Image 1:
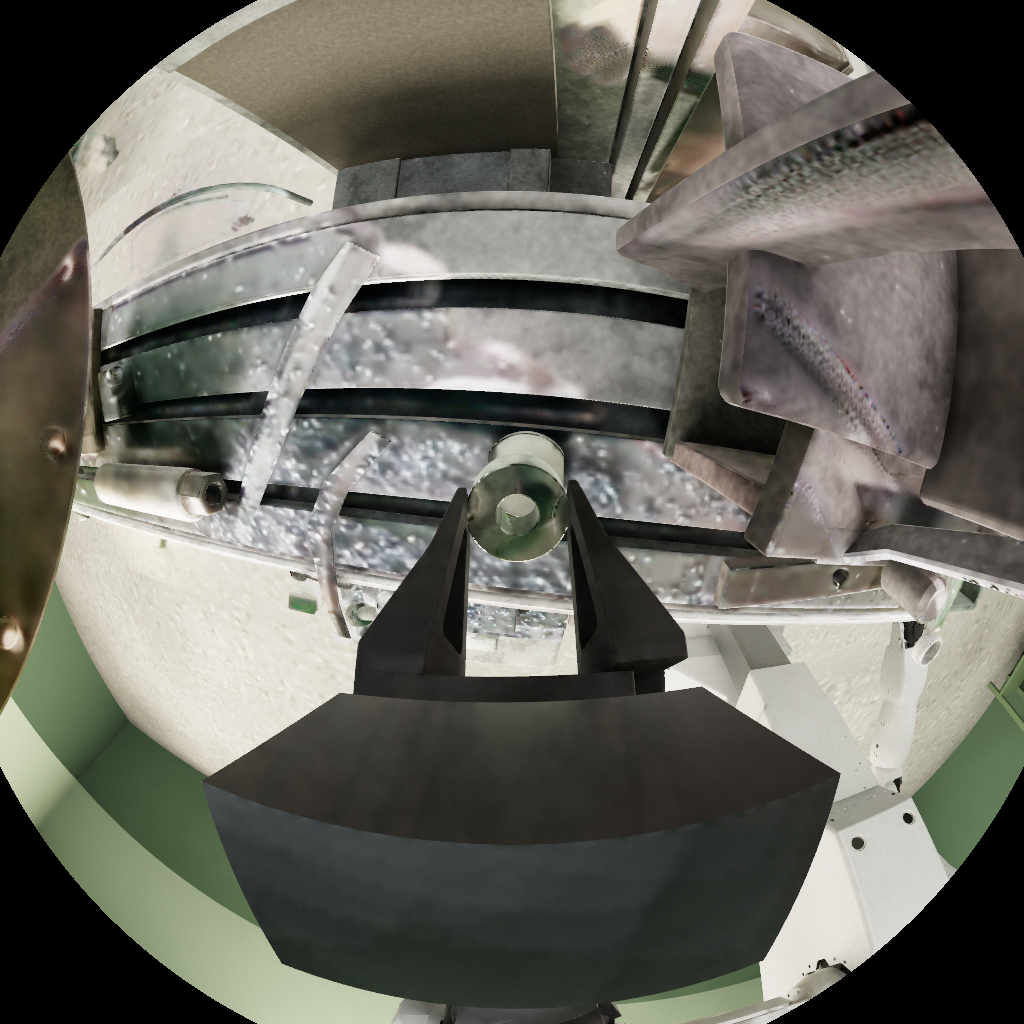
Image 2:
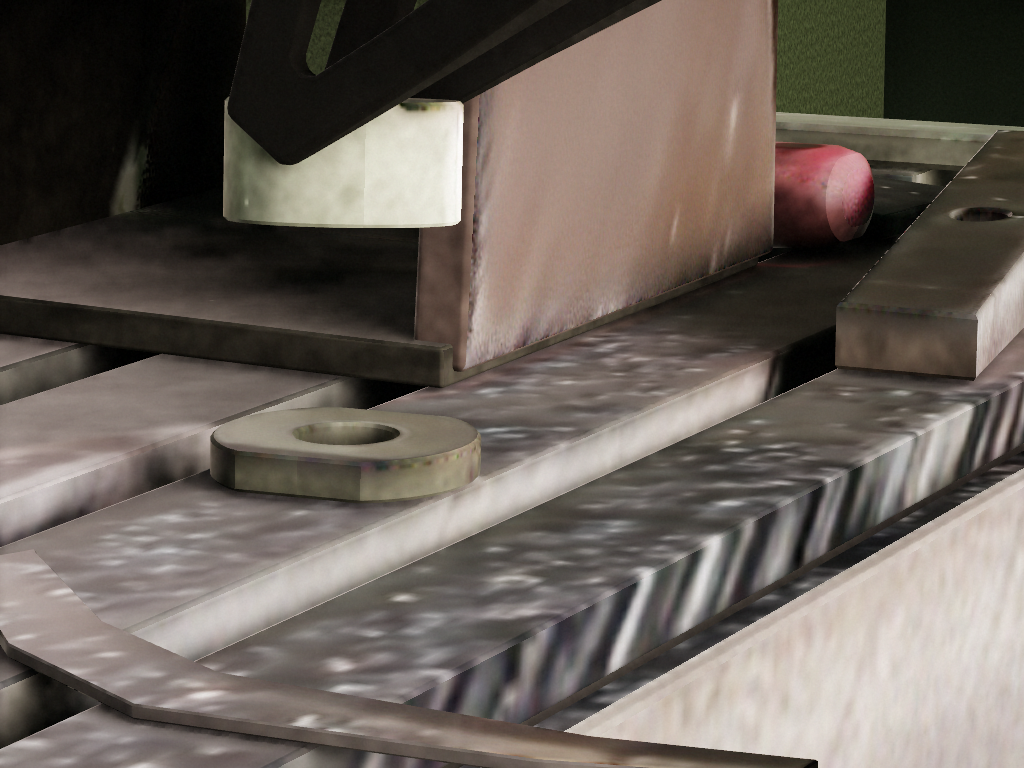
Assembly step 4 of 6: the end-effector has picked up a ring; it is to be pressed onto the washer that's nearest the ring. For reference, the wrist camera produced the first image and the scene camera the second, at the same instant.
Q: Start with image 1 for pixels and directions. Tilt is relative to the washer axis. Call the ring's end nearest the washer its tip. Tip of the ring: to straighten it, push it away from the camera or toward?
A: Toward

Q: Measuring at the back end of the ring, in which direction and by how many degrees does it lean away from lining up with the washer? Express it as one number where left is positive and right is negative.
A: -5°
